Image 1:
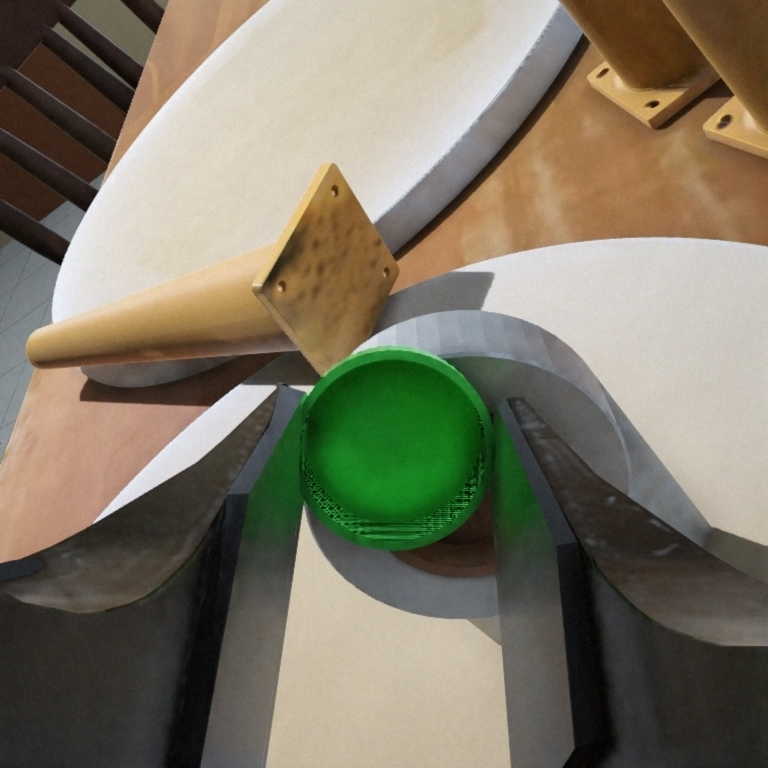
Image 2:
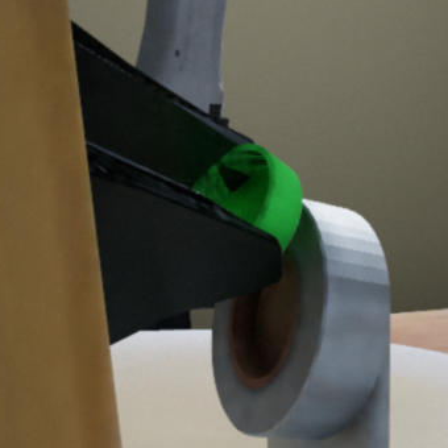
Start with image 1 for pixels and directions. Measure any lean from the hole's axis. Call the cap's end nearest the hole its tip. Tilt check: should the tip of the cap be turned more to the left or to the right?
right

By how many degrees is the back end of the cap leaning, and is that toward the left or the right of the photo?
2°, toward the right.

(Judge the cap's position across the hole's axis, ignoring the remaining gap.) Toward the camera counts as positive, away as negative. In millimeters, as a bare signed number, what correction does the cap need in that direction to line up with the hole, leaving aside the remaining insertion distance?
-18.6

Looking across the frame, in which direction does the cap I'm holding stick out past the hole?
To the left.

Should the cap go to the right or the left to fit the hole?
It should go to the right.

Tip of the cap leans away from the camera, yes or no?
Yes
